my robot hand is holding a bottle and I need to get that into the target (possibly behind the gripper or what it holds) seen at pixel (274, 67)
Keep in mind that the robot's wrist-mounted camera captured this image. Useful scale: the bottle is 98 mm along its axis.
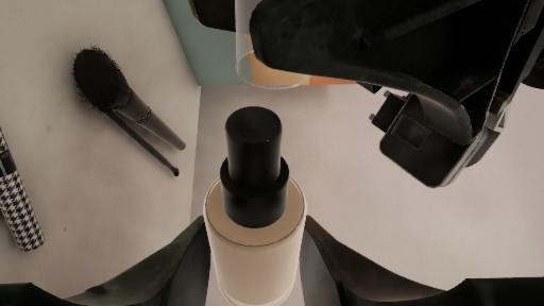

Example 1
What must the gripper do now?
Tilt the bottle's rear end 2° nearer to the camera, pivoting on its leading end. Move the bottle 5.8 mm to the right and 14.8 mm further from the camera. Then guide it straight in.
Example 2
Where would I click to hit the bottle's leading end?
x=253, y=122
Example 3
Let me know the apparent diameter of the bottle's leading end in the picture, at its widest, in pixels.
58 px
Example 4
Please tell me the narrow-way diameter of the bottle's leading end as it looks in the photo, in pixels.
39 px
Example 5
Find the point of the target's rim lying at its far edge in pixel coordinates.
x=274, y=49
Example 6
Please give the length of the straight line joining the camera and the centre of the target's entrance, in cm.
10.4 cm
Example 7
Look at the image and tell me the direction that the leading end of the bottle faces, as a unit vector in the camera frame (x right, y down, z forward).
[0.02, -0.68, -0.73]
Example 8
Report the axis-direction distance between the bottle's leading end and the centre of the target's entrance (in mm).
8.6 mm
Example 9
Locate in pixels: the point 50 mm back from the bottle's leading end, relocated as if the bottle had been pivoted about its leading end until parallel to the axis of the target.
x=255, y=224
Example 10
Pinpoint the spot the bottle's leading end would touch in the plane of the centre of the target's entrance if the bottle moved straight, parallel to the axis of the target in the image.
x=253, y=97
